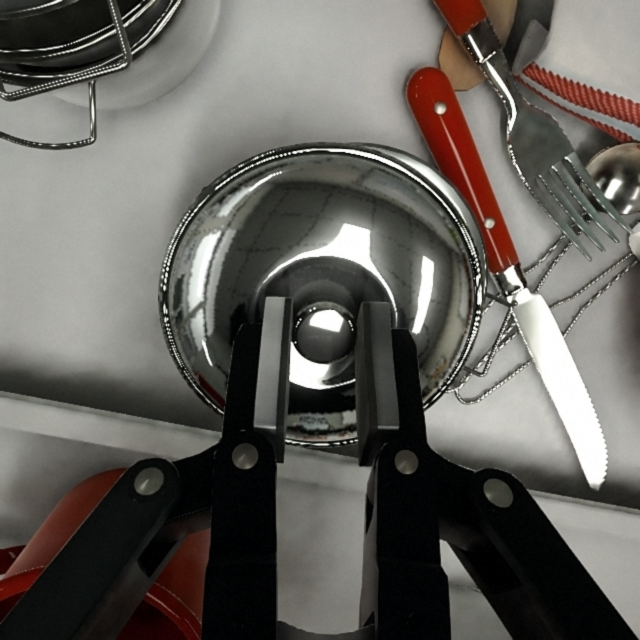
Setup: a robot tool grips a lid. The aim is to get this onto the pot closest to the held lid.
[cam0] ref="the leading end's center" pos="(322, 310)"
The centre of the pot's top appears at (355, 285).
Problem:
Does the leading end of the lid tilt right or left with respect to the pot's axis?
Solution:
right
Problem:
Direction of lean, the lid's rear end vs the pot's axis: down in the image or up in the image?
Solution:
down
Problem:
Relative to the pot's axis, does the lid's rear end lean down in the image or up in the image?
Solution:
down
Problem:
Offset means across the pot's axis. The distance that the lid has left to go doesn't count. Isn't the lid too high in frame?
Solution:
No
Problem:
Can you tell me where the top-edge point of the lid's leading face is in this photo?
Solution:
(323, 141)
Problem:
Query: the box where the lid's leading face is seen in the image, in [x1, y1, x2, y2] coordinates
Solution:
[159, 141, 481, 444]
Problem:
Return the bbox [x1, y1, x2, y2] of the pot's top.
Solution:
[218, 143, 489, 411]
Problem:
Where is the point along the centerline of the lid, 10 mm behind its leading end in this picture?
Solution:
(323, 323)
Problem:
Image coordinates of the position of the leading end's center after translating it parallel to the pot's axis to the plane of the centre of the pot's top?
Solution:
(314, 287)
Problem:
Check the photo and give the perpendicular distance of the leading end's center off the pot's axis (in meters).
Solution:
0.0151
